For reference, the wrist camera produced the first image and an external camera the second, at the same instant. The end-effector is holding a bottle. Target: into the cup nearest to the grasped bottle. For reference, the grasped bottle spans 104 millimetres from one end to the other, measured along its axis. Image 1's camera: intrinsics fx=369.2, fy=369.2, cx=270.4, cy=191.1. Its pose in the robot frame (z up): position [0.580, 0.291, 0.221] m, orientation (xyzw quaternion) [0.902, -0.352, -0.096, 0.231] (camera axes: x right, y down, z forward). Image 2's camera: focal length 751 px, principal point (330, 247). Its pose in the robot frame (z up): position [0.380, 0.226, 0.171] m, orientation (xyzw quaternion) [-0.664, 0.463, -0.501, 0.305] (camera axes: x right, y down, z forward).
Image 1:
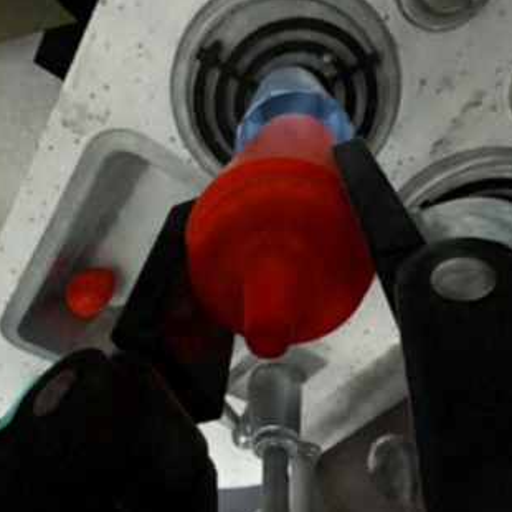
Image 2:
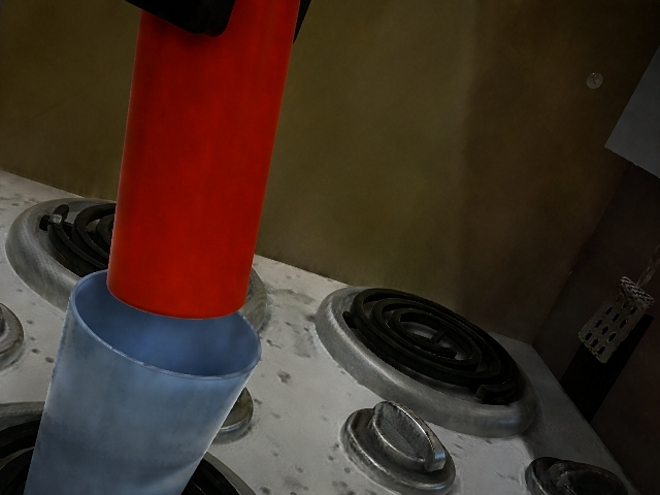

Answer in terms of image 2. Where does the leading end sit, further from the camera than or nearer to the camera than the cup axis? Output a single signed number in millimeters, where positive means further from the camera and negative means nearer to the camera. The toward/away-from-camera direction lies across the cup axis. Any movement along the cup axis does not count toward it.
-0.5

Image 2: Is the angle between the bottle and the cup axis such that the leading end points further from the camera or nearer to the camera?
nearer

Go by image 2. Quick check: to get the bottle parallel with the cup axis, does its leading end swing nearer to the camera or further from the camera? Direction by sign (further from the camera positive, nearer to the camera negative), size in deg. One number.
5.9

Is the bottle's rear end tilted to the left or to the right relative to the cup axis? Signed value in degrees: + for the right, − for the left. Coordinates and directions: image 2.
-11.0

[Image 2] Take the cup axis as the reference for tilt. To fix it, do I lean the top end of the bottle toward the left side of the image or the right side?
Right side

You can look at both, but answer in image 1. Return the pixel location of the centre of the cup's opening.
(295, 149)

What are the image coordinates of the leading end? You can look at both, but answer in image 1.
(293, 156)

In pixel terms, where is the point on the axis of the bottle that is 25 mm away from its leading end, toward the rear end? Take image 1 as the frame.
(291, 172)

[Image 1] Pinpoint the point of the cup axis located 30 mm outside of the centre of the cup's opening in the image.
(299, 184)

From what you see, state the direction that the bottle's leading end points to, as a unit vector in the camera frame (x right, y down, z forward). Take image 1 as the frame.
[0.09, -0.30, 0.95]

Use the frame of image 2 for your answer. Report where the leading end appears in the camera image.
(176, 295)

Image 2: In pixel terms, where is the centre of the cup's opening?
(170, 320)

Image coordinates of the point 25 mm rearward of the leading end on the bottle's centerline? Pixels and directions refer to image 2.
(191, 195)

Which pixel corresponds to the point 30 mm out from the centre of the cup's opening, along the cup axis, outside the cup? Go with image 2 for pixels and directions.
(210, 212)

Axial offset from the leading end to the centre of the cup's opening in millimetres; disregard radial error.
7.1 mm

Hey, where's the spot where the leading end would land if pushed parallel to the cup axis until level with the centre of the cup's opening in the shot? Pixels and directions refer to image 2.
(167, 320)

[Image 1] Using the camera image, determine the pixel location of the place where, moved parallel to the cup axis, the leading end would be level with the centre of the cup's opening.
(293, 149)

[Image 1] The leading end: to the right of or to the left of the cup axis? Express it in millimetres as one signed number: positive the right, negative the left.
-0.8
